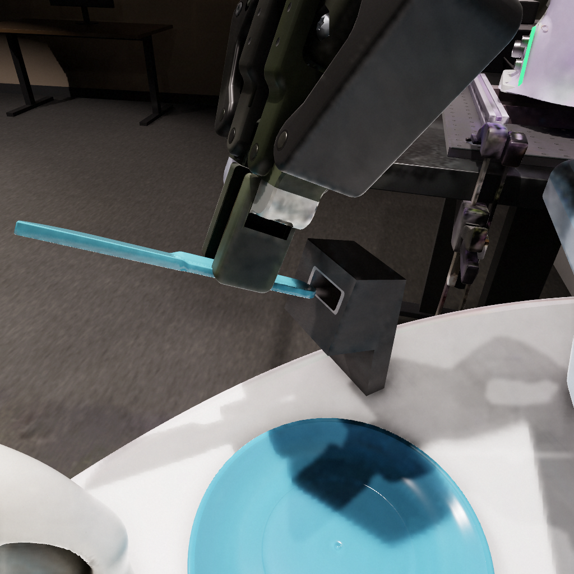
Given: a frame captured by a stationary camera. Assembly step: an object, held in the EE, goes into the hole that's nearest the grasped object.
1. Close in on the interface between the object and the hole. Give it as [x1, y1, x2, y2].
[240, 230, 360, 350]
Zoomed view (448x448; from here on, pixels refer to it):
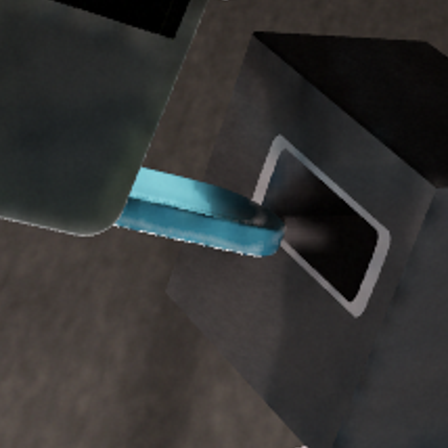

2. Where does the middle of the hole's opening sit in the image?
[316, 223]

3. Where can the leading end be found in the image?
[274, 229]

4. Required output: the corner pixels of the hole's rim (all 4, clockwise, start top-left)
[282, 144], [381, 234], [352, 307], [257, 214]

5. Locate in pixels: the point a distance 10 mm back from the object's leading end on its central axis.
[196, 211]

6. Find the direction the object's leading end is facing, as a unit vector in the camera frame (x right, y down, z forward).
[0.85, 0.19, 0.50]

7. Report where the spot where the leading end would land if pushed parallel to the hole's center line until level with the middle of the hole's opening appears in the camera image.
[307, 228]

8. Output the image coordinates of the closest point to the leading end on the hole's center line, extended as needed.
[283, 224]

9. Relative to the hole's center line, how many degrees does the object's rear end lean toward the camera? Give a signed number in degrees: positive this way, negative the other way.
-4

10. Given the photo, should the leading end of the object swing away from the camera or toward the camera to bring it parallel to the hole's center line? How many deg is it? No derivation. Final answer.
Away, 4 degrees

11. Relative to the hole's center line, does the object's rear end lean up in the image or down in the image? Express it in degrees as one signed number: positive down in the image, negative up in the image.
-12

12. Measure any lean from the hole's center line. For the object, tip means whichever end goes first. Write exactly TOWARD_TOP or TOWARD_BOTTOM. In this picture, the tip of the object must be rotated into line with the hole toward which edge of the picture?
TOWARD_TOP

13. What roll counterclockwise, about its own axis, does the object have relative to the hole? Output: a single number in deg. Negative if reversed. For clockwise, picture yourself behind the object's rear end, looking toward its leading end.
7

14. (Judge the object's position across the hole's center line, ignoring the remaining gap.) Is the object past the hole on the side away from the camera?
Yes
